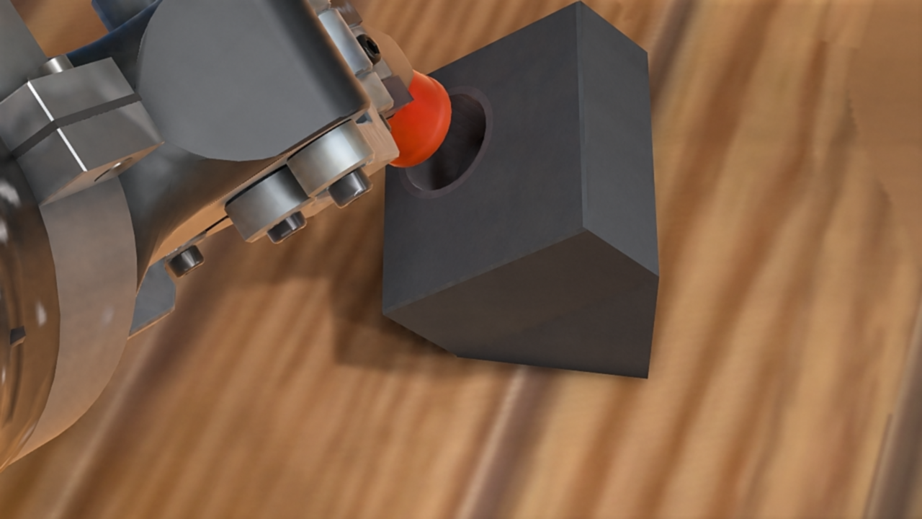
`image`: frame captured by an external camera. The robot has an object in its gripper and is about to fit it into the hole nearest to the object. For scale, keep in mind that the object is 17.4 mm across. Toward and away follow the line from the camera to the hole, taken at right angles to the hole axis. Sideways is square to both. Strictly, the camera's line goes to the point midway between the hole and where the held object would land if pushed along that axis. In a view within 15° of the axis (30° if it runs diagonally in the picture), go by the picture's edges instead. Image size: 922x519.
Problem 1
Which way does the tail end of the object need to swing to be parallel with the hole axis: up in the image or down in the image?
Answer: Up
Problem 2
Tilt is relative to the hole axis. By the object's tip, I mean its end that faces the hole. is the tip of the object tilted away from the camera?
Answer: yes
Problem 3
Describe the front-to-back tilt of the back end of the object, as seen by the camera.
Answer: Leaning toward the camera
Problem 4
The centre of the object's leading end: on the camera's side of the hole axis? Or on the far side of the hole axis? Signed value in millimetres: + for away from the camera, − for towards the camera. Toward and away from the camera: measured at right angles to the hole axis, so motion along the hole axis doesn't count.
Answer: 0
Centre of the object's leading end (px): (413, 122)
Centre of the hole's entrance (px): (444, 141)
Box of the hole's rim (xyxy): [404, 93, 485, 190]
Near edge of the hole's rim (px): (473, 160)
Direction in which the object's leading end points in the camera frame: [0.57, 0.28, 0.77]
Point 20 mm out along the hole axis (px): (372, 94)
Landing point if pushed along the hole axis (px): (443, 142)
